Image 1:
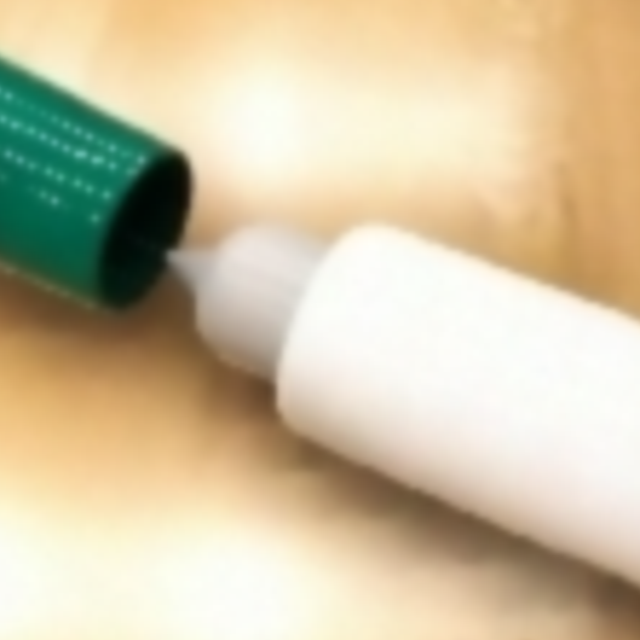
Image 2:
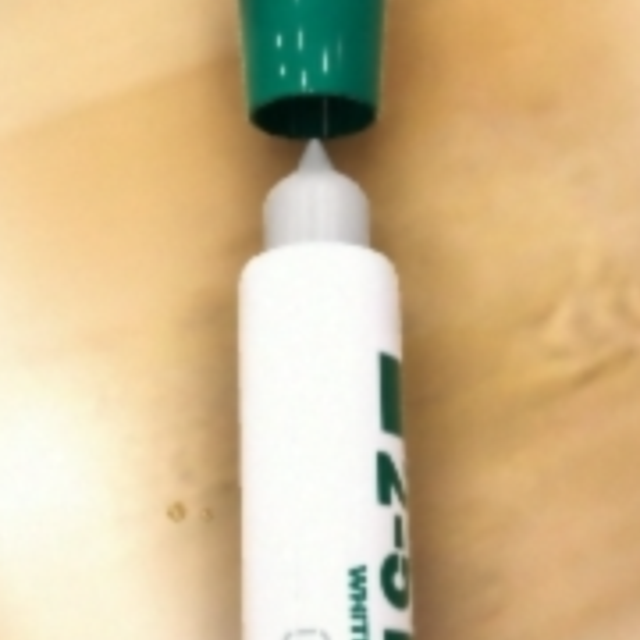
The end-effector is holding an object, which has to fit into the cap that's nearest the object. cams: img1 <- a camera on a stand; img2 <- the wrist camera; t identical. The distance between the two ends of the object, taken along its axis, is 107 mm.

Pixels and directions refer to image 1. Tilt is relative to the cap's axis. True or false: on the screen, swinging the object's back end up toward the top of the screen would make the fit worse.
True
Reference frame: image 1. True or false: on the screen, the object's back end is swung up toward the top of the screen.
True
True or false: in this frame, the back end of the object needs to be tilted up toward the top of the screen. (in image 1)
False
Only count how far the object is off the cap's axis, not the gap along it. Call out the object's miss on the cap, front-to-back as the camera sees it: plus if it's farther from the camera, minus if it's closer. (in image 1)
+1 mm
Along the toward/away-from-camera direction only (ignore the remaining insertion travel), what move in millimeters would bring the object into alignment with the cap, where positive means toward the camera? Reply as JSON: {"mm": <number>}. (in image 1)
{"mm": 1}
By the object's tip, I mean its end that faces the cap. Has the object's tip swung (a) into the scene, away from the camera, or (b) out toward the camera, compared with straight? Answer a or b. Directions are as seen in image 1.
a
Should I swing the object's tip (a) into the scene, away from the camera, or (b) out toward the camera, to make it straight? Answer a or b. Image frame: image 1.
b
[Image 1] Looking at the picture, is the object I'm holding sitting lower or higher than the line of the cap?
lower
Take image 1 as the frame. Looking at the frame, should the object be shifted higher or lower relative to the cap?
Higher
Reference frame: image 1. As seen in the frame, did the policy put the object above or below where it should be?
Below
